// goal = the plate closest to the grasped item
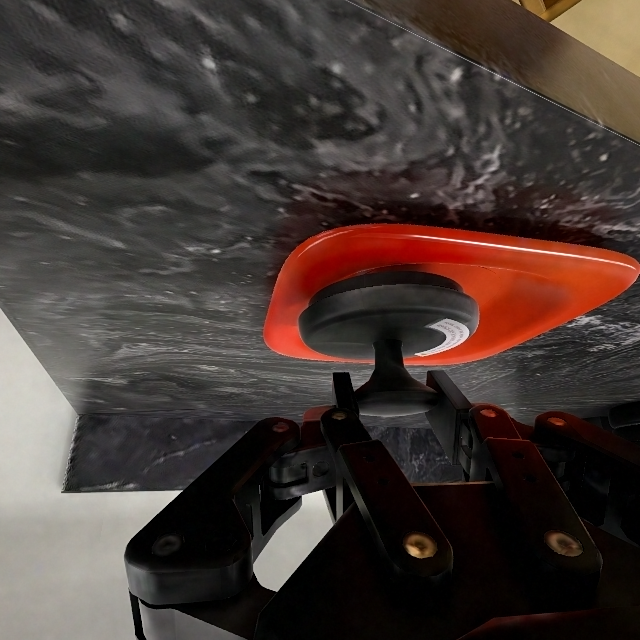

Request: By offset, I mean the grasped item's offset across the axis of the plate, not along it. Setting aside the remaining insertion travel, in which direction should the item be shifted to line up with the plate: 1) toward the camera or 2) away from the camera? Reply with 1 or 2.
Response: 2

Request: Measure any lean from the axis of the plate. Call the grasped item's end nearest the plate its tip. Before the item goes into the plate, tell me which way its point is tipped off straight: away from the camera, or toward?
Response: Toward

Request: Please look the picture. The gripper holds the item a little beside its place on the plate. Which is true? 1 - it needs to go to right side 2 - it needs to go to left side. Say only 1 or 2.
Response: 1

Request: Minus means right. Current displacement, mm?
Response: 14.7 mm
